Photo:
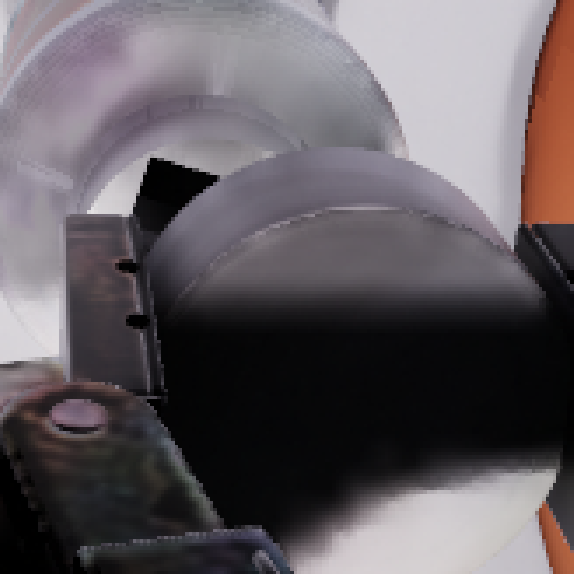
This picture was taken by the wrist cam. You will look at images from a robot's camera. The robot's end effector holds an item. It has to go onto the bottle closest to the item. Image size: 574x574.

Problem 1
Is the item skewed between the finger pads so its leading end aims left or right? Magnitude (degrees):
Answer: 1° left

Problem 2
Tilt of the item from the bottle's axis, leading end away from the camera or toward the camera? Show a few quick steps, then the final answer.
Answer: If it were straight, the item would be seen about 24° from end-on
It's seen about 28° from end-on
Its tail end leans 28 - 24 = 4° away from the camera, so its leading end points toward the camera
=> toward

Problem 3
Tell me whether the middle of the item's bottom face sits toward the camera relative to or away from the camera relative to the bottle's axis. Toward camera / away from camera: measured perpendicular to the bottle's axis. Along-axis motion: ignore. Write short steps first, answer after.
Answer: Leading end at [325, 338], bottle at [209, 268]
Gap along the axis ≈ 29.6 mm
Pushed straight on, it lands at [289, 236]
Its miss has a component of 10.5 px toward the camera
Scale that way ≈ 8.39 px/mm
Offset = 10.5 / 8.39 = 1.3 mm
=> toward

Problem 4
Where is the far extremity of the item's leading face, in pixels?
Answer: [373, 513]

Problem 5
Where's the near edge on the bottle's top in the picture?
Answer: [173, 142]

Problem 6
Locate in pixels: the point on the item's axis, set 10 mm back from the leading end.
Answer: [346, 387]

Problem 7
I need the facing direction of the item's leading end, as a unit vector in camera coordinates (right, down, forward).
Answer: [-0.04, -0.22, 0.98]

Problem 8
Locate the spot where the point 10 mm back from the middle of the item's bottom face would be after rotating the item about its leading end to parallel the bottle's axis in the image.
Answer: [341, 381]
